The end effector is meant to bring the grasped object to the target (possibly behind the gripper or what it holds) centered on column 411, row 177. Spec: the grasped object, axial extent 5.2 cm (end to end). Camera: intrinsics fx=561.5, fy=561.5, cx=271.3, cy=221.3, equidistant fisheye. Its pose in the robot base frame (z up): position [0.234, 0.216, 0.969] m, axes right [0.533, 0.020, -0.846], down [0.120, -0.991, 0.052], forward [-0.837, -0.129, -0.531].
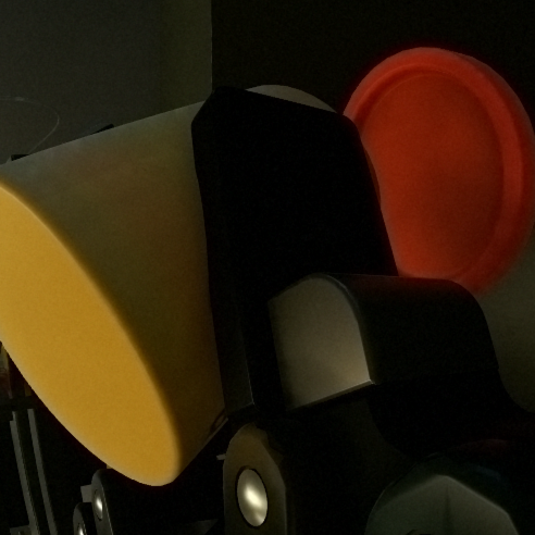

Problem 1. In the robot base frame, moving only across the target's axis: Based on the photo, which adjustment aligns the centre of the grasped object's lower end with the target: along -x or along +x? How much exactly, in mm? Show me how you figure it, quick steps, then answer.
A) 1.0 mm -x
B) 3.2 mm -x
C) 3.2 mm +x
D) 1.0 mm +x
Move down in the image ≈ -1.3 mm, along [0.07, -1.00, 0.00]
Move farther from the camera ≈ -3.3 mm, along [-1.00, -0.07, 0.00]
x: -1.3 × 0.07 + -3.3 × -1.0 = 3.2 mm
So: C
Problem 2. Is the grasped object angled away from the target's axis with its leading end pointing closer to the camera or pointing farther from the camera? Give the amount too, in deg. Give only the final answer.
Farther, 17°
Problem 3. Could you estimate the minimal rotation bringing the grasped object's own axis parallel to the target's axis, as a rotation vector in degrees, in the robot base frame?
[-20, -18, 0]
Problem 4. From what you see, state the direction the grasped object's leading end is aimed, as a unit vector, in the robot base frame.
[-0.30, 0.34, -0.89]
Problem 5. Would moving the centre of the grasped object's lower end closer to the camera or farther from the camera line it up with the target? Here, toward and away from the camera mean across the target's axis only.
Closer
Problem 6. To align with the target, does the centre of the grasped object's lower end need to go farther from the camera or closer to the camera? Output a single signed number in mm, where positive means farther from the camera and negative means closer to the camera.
-3.3
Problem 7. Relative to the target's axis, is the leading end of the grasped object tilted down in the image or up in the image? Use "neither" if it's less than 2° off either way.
Up
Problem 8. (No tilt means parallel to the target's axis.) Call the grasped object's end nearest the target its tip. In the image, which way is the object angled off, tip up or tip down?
Tip up
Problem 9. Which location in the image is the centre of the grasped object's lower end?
[289, 184]
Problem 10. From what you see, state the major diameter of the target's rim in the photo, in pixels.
220 px
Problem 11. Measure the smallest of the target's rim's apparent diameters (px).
158 px
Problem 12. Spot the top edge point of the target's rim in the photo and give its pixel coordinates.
[408, 67]
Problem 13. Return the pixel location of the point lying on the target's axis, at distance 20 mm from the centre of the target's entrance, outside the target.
[336, 177]
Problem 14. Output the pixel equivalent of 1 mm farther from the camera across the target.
3.5
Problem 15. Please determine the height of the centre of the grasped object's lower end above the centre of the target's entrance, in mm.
28.1 mm
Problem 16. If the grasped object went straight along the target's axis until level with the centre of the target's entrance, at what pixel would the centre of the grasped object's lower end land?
[399, 183]
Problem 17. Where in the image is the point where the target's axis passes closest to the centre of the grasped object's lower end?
[300, 177]
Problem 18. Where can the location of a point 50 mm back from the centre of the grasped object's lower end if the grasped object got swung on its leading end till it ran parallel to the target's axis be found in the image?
[1, 193]
